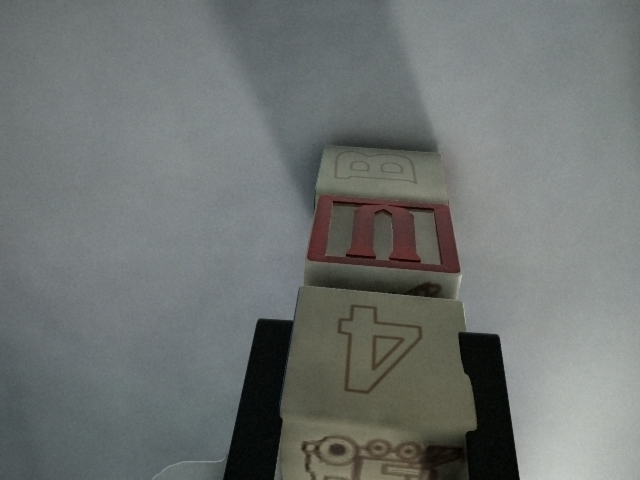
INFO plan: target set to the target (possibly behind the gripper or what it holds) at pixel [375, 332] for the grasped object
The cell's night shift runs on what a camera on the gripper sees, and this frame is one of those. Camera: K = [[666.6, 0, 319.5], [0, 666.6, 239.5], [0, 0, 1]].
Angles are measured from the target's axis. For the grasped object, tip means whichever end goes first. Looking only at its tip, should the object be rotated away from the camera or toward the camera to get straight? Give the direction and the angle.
Away from the camera, 9°
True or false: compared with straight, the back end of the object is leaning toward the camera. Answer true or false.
false
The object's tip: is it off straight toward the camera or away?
Toward, by 9°.
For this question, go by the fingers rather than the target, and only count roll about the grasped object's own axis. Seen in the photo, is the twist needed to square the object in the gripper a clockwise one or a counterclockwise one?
It's a counterclockwise twist.
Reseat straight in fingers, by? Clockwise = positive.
-2°
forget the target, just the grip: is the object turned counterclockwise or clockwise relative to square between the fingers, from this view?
clockwise
